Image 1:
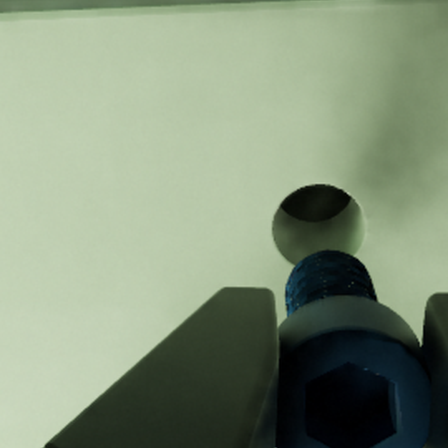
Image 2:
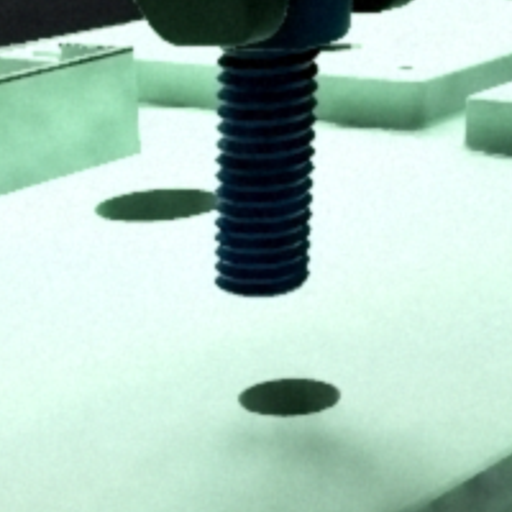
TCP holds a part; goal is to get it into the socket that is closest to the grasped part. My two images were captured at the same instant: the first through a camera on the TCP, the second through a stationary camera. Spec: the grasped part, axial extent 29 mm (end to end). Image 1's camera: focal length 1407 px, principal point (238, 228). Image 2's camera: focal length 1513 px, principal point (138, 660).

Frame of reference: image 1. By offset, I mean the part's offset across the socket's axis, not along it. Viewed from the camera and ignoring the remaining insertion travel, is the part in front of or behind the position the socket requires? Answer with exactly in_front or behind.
behind

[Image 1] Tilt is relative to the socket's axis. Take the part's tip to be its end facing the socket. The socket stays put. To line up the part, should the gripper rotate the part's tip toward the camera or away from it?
Rotate the tip 5° toward the camera.
